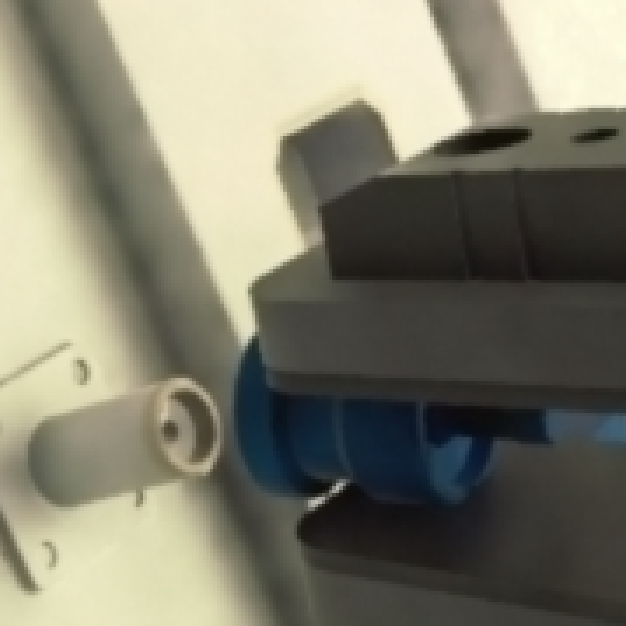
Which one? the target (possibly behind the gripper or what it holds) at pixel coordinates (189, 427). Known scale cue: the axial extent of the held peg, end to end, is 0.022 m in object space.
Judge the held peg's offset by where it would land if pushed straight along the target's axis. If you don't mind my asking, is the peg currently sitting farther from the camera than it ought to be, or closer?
closer
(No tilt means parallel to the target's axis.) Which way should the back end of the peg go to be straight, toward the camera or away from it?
Toward the camera, by 6°.
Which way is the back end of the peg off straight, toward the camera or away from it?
Away from the camera, by 6°.
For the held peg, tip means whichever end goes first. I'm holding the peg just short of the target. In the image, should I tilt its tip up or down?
Down
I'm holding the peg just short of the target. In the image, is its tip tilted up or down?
Up
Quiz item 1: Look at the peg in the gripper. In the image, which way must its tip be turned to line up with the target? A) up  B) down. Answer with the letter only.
B
